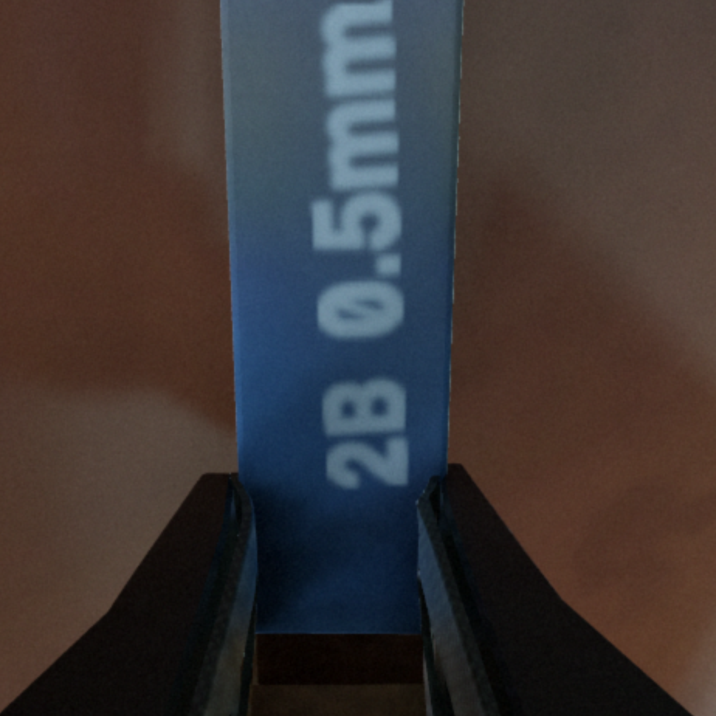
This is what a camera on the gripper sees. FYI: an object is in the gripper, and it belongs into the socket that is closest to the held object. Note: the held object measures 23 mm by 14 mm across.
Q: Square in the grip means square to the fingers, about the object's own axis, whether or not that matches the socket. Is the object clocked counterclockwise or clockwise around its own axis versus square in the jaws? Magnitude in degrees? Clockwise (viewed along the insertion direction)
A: clockwise, 1.1°
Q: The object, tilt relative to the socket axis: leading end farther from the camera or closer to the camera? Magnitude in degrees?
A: closer, 13.5°
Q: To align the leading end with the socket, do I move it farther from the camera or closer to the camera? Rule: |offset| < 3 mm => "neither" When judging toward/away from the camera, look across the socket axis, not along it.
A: neither
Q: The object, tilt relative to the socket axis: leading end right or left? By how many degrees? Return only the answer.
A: right, 0.6°
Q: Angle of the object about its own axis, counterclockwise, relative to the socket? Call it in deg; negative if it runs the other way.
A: -1.4
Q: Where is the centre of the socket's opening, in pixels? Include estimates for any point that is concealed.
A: (346, 637)
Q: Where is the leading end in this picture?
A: (343, 603)
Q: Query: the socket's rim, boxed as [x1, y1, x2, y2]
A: [247, 594, 446, 685]
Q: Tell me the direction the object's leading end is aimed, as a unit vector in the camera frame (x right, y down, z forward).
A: [0.00, 0.93, 0.37]
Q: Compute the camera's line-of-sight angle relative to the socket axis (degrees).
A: 42.4°
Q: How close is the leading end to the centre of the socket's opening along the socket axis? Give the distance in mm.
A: 6.2 mm
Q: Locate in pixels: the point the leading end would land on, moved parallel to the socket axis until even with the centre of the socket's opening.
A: (343, 638)
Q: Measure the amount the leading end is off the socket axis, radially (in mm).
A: 0.5 mm
